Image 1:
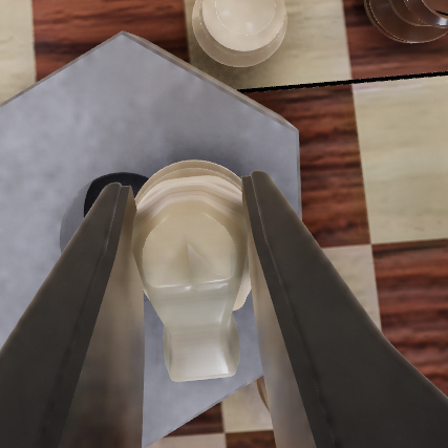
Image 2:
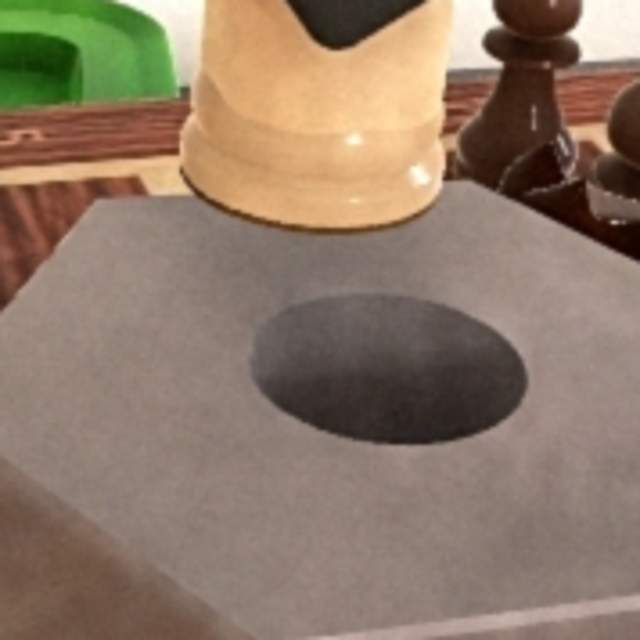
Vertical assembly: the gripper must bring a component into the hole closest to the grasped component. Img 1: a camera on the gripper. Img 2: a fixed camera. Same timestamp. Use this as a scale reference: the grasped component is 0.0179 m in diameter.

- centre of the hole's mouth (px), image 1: (122, 238)
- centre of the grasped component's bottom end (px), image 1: (195, 227)
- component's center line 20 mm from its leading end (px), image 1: (194, 265)
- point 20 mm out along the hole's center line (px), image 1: (104, 272)
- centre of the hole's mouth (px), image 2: (388, 364)
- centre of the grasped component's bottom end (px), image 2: (310, 175)
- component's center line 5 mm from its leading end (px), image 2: (318, 107)
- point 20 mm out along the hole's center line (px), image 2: (420, 86)
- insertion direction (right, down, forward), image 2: [-0.12, 0.89, 0.43]
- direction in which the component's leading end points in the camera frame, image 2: [-0.13, 0.91, 0.40]
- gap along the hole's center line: 8.7 mm
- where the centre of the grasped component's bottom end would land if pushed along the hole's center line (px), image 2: (300, 286)
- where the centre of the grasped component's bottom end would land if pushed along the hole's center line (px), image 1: (196, 215)
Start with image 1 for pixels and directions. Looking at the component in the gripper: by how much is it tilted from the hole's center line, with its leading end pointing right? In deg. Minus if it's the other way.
-1
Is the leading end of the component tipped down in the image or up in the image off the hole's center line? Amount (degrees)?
1 deg up
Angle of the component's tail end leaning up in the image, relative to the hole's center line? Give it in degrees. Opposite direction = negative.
-1
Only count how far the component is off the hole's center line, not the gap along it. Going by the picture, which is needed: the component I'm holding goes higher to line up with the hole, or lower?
lower
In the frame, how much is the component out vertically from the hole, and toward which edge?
3.3 mm, toward the top edge
